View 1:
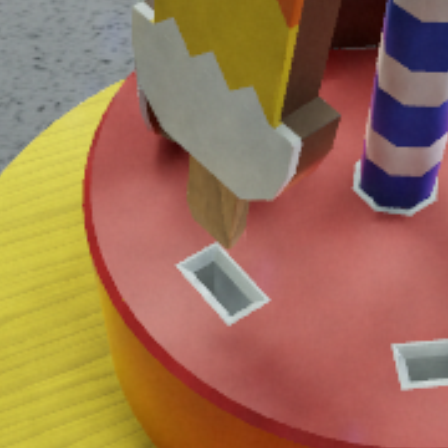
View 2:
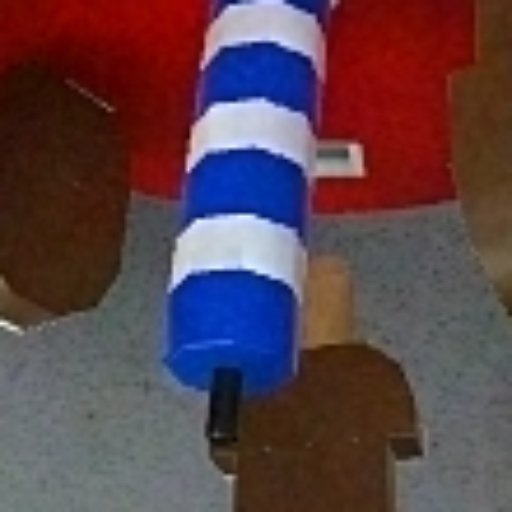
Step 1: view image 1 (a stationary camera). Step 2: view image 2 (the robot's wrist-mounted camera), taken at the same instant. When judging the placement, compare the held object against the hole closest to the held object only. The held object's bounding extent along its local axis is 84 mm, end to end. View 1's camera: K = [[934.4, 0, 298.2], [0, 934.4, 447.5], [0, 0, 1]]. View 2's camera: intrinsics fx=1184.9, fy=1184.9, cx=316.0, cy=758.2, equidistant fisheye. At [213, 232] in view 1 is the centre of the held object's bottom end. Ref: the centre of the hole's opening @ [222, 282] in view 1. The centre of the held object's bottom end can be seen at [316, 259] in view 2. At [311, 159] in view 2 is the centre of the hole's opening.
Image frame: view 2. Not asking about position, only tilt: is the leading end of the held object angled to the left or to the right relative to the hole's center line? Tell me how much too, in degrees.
3.3° left

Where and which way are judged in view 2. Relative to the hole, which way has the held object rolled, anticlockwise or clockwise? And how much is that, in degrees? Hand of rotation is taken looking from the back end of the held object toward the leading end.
7.1° anticlockwise

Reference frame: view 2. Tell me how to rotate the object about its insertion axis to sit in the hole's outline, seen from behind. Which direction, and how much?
Clockwise, 7.1 degrees

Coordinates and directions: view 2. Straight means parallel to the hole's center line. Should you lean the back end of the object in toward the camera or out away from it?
away

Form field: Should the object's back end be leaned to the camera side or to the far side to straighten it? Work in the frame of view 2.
The back end should be leaned 4.8° to the far side.

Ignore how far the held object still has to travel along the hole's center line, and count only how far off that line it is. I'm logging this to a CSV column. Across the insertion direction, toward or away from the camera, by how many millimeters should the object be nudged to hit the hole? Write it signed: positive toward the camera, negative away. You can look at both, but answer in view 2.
2.3

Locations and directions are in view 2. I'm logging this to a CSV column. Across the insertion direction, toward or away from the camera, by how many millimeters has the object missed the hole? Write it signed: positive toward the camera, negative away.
-2.3
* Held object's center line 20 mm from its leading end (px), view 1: [227, 126]
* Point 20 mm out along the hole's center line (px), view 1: [221, 193]
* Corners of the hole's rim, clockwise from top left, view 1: [184, 266], [215, 249], [260, 299], [230, 317]
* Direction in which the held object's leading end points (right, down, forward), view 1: [-0.17, 0.44, 0.88]
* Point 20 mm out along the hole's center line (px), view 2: [302, 282]
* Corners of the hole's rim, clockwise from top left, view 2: [265, 149], [352, 147], [356, 171], [272, 172]
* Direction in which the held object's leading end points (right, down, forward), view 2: [0.00, -0.98, 0.18]
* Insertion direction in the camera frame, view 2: [0.06, -0.99, 0.10]
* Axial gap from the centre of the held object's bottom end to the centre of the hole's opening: 15.0 mm
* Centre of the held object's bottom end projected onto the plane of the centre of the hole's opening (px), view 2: [323, 169]
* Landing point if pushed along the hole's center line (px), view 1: [214, 296]
